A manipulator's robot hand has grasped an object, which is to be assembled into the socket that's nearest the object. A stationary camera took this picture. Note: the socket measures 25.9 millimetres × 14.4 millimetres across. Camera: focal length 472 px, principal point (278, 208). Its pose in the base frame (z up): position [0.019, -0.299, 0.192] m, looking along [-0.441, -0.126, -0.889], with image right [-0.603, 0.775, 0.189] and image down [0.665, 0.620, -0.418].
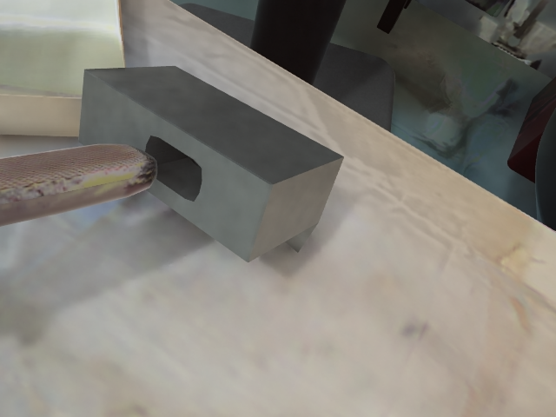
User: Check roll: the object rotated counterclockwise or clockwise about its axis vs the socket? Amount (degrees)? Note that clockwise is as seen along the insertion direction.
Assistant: counterclockwise, 9°
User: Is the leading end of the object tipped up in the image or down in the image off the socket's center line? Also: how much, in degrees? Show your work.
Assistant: Leading end at (148, 163)
20 mm back along its center line: (82, 174)
If it were straight, that would be at (90, 177)
The difference has a component of 4.9 px up in the image
At about 3.7 px/mm, that's 4.9 / 3.7 = 1.3 mm
Its rear end leans asin(1.3 / 20) = 4° that way, so its leading end points down in the image
Answer: down, 4°
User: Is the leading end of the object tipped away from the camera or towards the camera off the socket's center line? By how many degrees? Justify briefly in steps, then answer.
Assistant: If it were straight, the object would be seen about 51° from end-on
It's seen about 64° from end-on
Its rear end leans 64 - 51 = 13° away from the camera, so its leading end points towards the camera
Answer: towards, 13°
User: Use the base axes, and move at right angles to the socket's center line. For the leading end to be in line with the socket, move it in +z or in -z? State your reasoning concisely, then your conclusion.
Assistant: Move down in the image ≈ 3.1 mm, along [0.43, 0.76, -0.48]
Move away from the camera ≈ 0.7 mm, along [0.28, -0.62, -0.73]
z: 3.1 × -0.48 + 0.7 × -0.73 = -2.0 mm
Answer: -z
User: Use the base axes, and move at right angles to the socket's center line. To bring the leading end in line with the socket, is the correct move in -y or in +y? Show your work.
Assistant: Move down in the image ≈ 3.1 mm, along [0.43, 0.76, -0.48]
Move away from the camera ≈ 0.7 mm, along [0.28, -0.62, -0.73]
y: 3.1 × 0.76 + 0.7 × -0.62 = 1.9 mm
Answer: +y
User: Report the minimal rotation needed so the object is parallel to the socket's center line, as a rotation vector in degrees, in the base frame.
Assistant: [-6, -7, 9]
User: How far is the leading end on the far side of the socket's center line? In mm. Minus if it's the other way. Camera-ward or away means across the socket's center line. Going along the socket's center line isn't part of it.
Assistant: -0.7
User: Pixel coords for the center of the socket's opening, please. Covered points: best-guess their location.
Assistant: (172, 168)
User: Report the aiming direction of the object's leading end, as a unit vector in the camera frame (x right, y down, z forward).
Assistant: [0.73, -0.22, 0.64]
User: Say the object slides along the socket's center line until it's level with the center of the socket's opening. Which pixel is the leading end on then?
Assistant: (170, 158)
